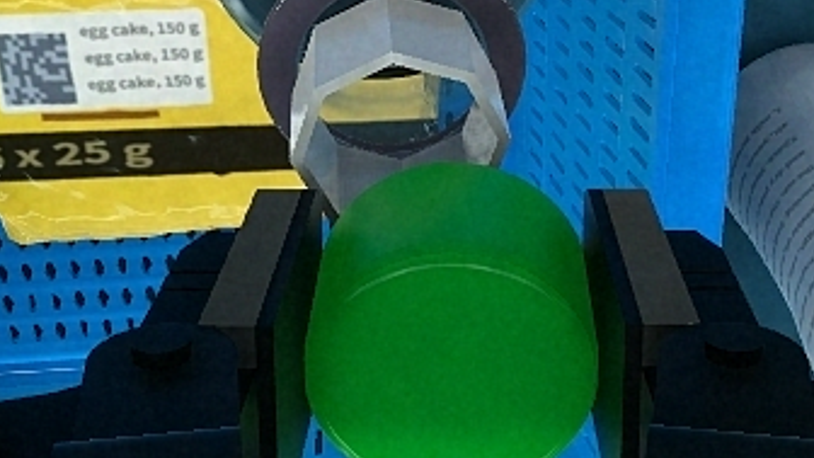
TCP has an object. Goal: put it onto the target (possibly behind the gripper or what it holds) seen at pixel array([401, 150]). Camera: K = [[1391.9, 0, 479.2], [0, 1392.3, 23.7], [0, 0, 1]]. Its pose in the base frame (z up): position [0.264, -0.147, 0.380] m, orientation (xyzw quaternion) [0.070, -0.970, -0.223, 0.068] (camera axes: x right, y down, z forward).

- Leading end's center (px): [453, 281]
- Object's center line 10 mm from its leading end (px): [452, 331]
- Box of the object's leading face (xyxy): [319, 162, 585, 392]
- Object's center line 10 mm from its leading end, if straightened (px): [460, 337]
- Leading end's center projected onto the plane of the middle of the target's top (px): [448, 246]

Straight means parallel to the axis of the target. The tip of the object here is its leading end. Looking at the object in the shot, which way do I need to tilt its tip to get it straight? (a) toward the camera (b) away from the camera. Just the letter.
a

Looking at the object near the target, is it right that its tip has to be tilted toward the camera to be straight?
Yes

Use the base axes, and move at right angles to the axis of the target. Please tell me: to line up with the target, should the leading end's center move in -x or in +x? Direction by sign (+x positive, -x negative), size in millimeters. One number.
7.5

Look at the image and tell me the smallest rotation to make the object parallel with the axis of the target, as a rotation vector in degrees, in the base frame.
[-4, -6, 0]

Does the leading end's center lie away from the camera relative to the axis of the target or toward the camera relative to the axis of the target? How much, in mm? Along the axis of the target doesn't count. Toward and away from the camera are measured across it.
14.1 mm away

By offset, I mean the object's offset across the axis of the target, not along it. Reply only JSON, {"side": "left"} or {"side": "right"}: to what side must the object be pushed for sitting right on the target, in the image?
{"side": "left"}

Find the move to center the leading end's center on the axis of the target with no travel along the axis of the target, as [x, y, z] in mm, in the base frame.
[7.5, -12.6, 0.0]

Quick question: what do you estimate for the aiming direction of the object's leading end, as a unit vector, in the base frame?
[-0.11, 0.07, -0.99]

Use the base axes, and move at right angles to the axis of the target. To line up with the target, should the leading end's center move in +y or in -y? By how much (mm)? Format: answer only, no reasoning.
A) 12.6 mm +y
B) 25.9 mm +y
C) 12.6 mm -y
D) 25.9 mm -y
C

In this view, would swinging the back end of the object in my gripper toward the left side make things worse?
Yes

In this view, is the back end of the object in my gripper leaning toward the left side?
Yes
